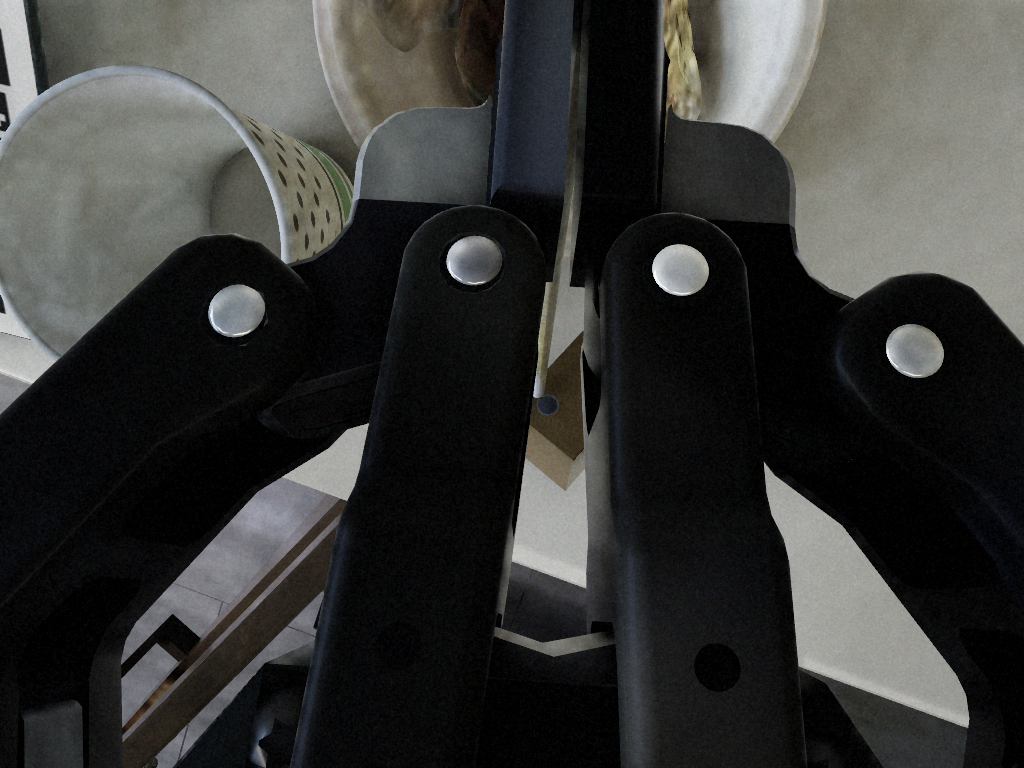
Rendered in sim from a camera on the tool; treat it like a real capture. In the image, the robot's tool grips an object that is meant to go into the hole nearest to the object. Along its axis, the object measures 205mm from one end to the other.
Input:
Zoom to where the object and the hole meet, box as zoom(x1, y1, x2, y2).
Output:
zoom(490, 340, 590, 440)
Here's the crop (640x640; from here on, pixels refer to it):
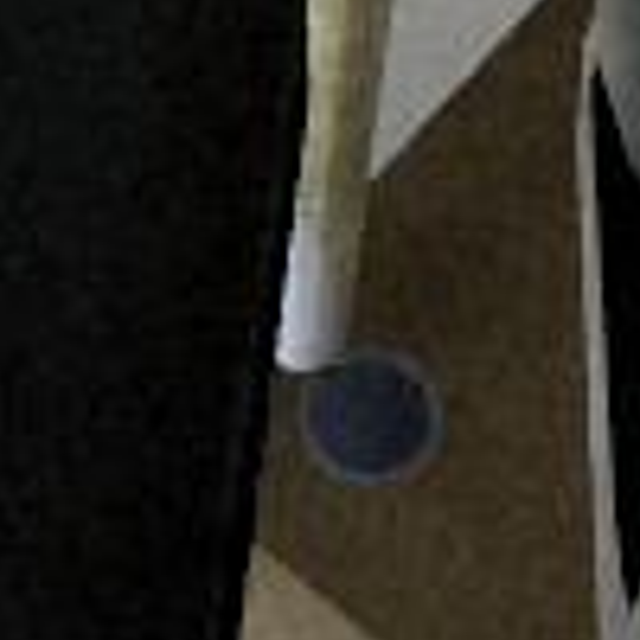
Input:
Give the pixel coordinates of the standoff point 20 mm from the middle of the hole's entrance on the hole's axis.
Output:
(389, 269)
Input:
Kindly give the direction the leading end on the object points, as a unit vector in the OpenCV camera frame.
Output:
[0.00, 0.27, 0.96]
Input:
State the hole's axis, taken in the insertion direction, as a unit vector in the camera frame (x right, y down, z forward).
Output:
[-0.01, 0.37, 0.93]
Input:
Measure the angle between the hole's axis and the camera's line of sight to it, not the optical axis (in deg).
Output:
21°
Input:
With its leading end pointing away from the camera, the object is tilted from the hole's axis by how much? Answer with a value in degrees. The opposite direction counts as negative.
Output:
+6
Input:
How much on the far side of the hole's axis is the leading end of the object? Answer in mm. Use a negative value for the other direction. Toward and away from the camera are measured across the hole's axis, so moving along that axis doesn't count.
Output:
+3.4
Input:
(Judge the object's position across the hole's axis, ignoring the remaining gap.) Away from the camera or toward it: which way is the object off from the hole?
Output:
away
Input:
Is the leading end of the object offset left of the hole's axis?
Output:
yes
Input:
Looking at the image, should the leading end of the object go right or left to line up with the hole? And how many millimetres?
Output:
right, 3.8 mm
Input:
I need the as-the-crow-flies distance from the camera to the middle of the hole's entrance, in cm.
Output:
27.3 cm
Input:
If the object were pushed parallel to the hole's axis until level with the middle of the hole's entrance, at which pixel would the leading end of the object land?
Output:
(303, 345)
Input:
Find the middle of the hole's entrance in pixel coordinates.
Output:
(369, 415)
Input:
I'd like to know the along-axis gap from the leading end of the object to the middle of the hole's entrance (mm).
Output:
2.2 mm
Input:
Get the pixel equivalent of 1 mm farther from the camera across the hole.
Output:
18.3
